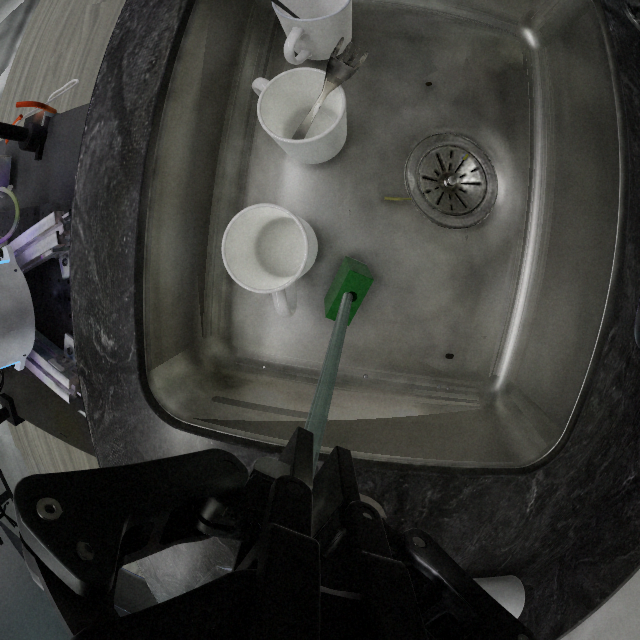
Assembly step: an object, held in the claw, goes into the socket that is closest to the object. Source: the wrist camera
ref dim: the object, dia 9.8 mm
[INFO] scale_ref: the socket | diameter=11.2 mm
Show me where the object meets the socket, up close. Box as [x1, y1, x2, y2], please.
[300, 240, 400, 340]
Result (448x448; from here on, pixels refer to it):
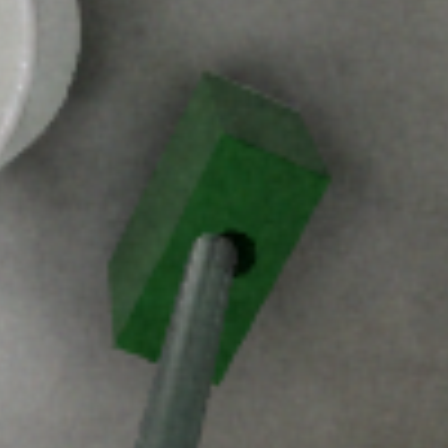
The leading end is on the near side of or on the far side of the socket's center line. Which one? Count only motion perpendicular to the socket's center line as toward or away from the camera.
Near side
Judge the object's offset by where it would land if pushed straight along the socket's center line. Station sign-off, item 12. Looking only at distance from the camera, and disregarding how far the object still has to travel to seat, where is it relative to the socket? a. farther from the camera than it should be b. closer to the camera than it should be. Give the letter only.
b
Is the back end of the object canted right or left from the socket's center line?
Left
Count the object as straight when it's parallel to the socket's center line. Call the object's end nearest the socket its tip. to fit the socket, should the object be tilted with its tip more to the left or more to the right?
left
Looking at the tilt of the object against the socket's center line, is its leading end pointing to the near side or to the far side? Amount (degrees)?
Far side, 5°
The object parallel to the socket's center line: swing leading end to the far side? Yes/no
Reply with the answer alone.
No
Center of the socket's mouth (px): (230, 254)
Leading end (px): (213, 255)
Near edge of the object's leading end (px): (207, 233)
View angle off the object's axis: 22°
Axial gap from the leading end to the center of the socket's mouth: 4.4 mm
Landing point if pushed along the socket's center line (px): (210, 247)
